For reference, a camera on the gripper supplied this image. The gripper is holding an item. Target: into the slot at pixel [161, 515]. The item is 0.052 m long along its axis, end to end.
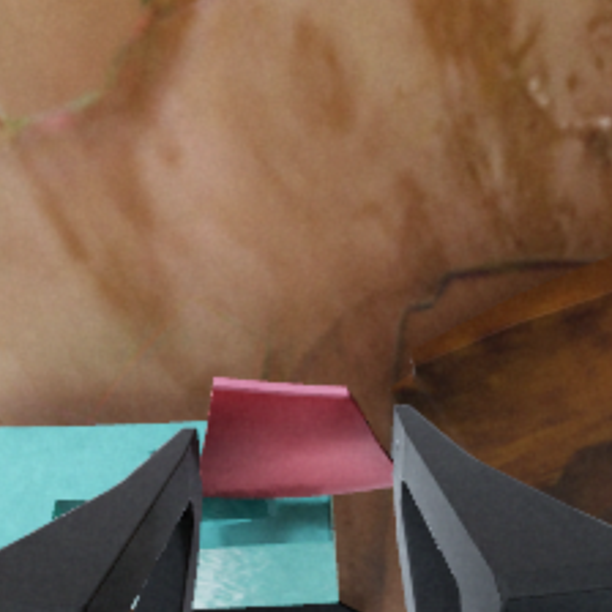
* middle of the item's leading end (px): (299, 492)
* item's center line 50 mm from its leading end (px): (272, 387)
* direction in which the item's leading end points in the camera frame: [0.13, 0.64, 0.76]
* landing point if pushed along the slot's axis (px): (301, 503)
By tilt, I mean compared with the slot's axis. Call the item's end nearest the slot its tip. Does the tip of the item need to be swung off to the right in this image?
No.
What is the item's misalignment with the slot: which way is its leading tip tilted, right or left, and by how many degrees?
Right, 3.6 degrees
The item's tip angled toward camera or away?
away
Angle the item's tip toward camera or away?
toward
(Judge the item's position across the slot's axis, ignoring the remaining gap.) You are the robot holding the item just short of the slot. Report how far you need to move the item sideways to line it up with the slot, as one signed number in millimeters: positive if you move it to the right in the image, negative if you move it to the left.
-28.2 mm
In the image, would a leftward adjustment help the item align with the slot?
Yes
